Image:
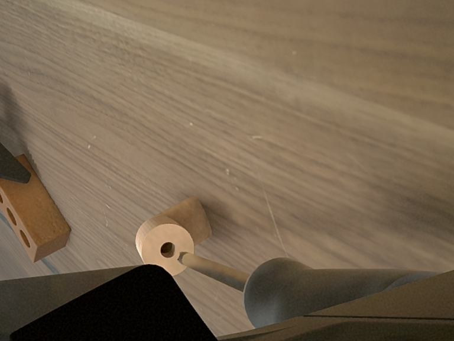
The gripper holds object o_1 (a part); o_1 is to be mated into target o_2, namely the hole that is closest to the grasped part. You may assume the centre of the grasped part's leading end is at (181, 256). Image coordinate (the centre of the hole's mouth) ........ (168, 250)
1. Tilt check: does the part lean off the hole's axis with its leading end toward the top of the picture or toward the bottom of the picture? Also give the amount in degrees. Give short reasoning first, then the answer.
Leading end at (181, 256)
50 mm back along its center line: (212, 269)
If it were straight, that would be at (202, 279)
The difference has a component of 9.3 px toward the top of the picture
At about 2.41 px/mm, that's 9.3 / 2.41 = 3.9 mm
Its back end leans asin(3.9 / 50) = 4° that way, so its leading end points toward the bottom of the picture
Answer: Down, 4 degrees

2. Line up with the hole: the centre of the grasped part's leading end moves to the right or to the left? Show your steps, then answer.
Leading end at (181, 256), hole at (168, 250)
Gap along the axis ≈ 6.0 mm
Pushed straight in, it lands at (179, 254)
Its miss has a component of 10.9 px to the right
Scale that way ≈ 1.92 px/mm
Offset = 10.9 / 1.92 = 5.7 mm
Answer: Left

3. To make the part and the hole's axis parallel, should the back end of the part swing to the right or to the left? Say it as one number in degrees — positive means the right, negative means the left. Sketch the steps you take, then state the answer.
Leading end at (181, 256)
50 mm back along its center line: (212, 269)
If it were straight, that would be at (202, 279)
The difference has a component of 10.7 px to the right
At about 2.37 px/mm, that's 10.7 / 2.37 = 4.5 mm
Its back end leans asin(4.5 / 50) = 5° that way, so its leading end points to the left
Answer: -5

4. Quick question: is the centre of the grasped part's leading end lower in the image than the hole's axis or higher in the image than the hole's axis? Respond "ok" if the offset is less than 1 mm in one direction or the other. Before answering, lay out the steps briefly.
Leading end at (181, 256), hole at (168, 250)
Gap along the axis ≈ 6.0 mm
Pushed straight in, it lands at (179, 254)
Its miss has a component of 5.2 px toward the bottom of the picture
Scale that way ≈ 1.93 px/mm
Offset = 5.2 / 1.93 = 2.7 mm
Answer: Lower

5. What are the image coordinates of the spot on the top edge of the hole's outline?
(168, 242)

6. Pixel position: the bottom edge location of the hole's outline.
(168, 257)

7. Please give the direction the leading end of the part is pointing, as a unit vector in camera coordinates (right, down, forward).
[-0.35, 0.05, 0.94]

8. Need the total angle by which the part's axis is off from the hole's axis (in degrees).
7 degrees
